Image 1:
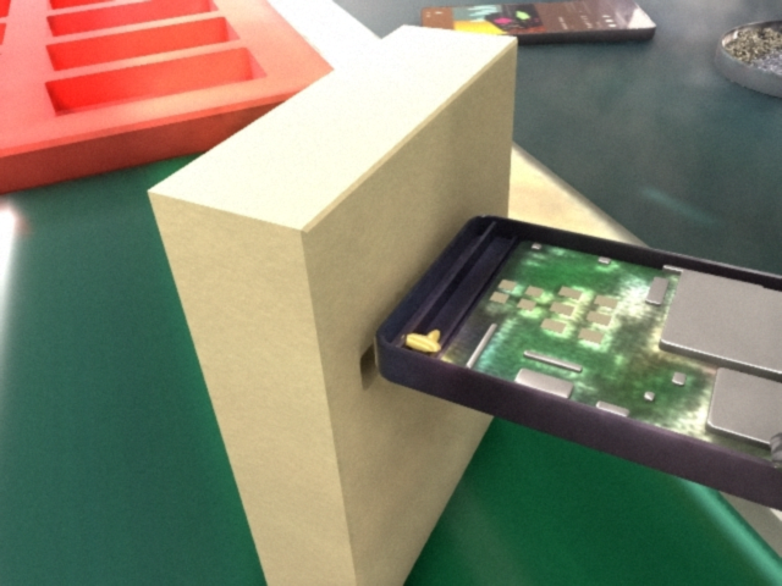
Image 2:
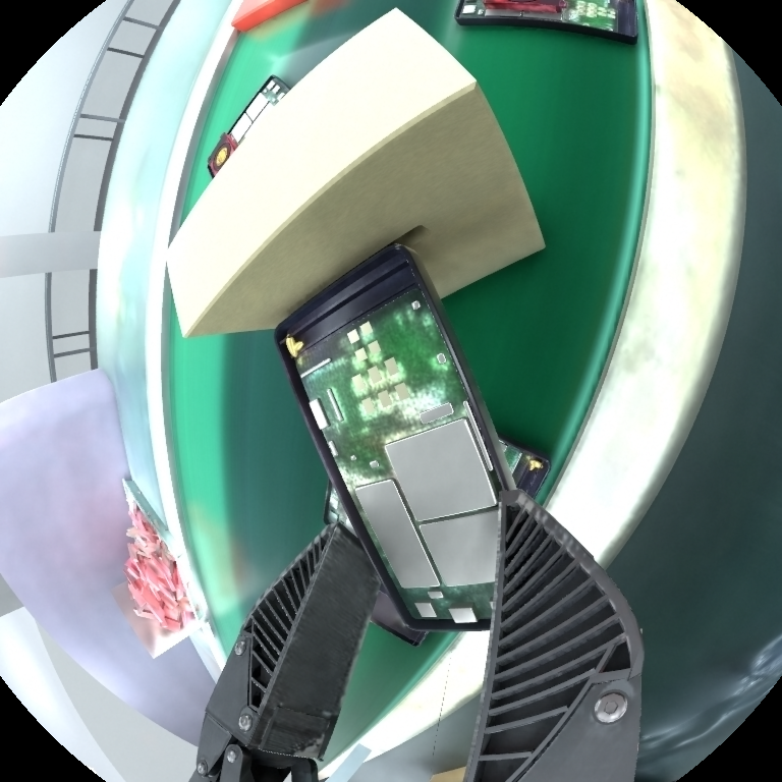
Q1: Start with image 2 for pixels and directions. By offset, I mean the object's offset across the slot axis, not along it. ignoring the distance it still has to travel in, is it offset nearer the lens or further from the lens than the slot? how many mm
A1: nearer the lens, 4 mm
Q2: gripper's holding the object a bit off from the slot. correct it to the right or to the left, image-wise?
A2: to the right
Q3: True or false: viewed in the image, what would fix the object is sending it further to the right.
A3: True
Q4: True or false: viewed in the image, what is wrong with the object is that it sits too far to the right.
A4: False
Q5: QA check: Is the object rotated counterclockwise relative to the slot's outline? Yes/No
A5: No
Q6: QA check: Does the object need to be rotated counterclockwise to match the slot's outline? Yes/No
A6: Yes
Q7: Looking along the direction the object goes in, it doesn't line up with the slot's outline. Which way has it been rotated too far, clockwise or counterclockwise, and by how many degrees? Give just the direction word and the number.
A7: clockwise 2
